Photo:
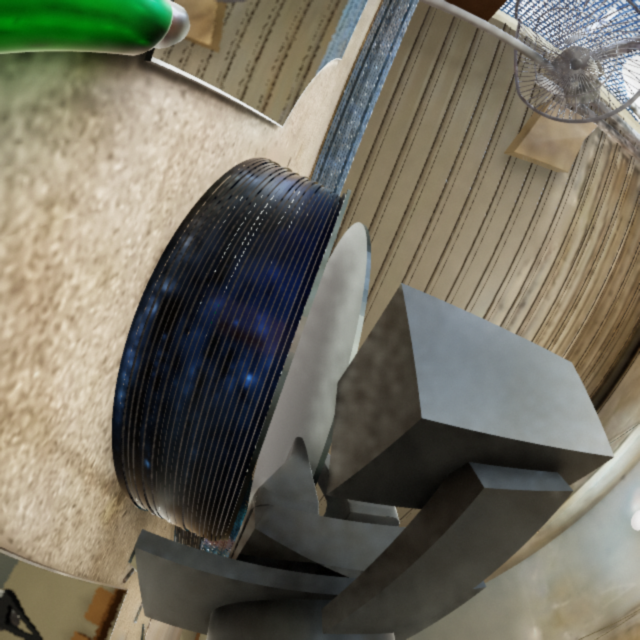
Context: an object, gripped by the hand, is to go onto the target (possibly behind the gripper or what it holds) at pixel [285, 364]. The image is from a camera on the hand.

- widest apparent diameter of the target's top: 371 px
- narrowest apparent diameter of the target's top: 9 px
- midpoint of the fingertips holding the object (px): [301, 444]
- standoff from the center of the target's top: 13 mm
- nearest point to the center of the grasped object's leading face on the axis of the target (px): [299, 369]
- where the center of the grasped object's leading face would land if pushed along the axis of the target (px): [276, 389]
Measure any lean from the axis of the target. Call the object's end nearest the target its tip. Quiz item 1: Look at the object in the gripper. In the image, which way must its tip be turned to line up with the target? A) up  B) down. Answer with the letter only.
A
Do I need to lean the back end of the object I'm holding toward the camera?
Yes.
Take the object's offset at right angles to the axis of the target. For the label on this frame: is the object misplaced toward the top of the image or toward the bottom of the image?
Bottom
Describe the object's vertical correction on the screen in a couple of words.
Move it up
